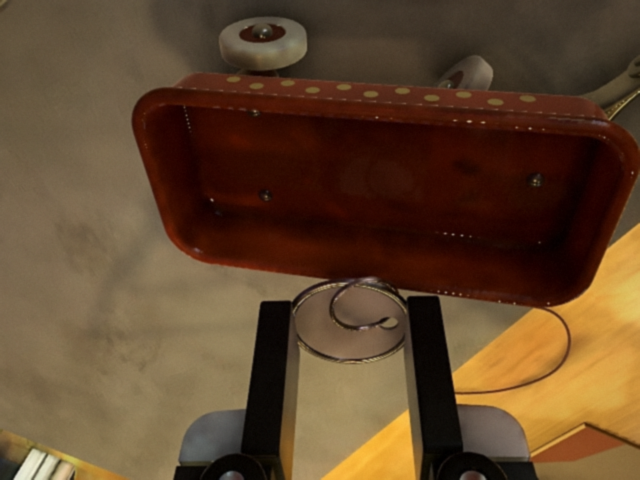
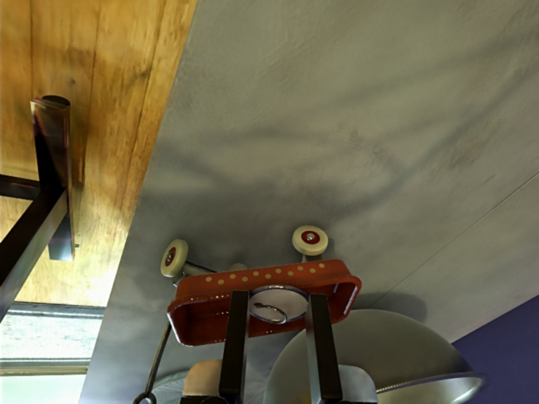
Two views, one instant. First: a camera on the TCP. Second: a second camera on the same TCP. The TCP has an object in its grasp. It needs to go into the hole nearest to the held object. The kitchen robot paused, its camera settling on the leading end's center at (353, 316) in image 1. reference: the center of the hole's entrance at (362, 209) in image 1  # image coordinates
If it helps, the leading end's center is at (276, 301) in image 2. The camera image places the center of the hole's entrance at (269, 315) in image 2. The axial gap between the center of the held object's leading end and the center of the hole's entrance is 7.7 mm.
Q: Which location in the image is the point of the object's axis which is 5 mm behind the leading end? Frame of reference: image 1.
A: (353, 333)
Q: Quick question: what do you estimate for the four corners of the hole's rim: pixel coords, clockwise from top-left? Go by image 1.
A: (133, 102), (636, 140), (569, 306), (180, 255)
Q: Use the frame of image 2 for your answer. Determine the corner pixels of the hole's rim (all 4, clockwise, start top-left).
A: (170, 306), (361, 280), (342, 321), (185, 346)
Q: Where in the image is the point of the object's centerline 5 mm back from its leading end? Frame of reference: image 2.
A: (276, 312)
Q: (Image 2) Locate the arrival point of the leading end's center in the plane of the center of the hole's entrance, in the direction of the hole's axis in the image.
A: (273, 286)
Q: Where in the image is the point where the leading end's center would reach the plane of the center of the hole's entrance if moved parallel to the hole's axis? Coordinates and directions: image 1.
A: (359, 293)
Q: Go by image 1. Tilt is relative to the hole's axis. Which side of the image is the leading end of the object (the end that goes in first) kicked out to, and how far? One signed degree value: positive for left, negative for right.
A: 11°
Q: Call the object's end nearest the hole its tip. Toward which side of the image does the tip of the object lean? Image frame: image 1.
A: Left
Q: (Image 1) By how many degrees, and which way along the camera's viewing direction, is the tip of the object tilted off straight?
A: 2° away from the camera
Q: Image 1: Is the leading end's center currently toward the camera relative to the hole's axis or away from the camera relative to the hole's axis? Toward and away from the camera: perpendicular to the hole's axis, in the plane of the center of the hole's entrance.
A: away
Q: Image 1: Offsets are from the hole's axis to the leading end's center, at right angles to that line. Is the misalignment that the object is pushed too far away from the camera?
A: Yes
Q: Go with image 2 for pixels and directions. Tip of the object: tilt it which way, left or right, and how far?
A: 11° to the left
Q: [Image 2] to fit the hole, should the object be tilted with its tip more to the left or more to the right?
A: left
